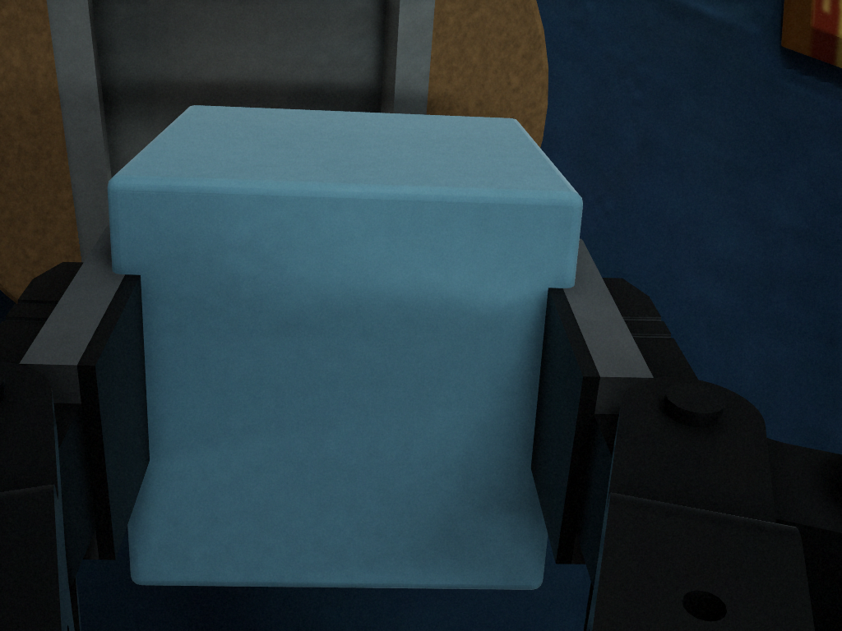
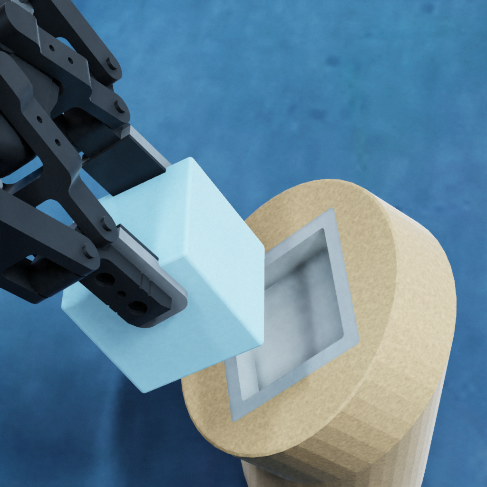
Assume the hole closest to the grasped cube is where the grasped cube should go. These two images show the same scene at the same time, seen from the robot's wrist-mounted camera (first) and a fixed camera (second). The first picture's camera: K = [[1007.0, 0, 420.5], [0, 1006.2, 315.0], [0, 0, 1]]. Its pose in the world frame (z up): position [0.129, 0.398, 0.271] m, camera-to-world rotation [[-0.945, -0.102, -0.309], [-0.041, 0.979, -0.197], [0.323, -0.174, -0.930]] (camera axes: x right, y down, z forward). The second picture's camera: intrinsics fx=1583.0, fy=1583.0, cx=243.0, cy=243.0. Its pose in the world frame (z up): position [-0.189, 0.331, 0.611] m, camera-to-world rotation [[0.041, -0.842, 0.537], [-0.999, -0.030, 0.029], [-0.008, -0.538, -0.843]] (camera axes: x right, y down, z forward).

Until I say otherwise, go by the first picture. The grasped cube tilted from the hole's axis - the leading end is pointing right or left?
Right
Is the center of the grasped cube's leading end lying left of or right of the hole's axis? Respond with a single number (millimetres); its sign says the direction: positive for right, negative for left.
9.5
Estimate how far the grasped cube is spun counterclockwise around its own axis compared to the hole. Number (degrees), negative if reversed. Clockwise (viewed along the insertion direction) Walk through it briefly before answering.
Across its leading end, its midline runs from [191, 264] to [507, 273]
Matched to the hole, that would run from [191, 265] to [507, 272]
So it's rolled about 1° clockwise
Answer: -1
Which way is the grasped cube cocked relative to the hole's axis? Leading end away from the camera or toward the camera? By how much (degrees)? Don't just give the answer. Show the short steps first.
If it were straight, the grasped cube would be seen about 33° from end-on
It's seen about 18° from end-on
Its rear end leans 33 - 18 = 15° toward the camera, so its leading end points away from the camera
Answer: 15° away
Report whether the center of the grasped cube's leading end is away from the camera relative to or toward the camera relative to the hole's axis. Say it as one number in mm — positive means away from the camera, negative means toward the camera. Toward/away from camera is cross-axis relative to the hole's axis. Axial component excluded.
12.1
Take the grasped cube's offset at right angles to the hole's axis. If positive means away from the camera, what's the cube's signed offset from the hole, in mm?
+12.1 mm
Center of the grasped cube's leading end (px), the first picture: [350, 269]
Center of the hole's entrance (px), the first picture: [252, 131]
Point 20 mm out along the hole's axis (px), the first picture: [264, 181]
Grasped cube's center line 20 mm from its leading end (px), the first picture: [348, 312]
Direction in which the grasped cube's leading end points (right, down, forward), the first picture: [-0.05, -0.35, 0.94]
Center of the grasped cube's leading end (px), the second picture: [205, 319]
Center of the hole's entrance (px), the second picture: [283, 313]
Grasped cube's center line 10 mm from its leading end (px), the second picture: [190, 302]
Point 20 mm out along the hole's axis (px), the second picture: [245, 293]
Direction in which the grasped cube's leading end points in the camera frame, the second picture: [0.52, 0.64, 0.57]
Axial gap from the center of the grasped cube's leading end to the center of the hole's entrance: 33.2 mm
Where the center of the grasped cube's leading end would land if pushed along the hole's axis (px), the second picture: [269, 352]
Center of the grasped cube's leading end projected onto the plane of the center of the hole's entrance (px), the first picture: [320, 177]
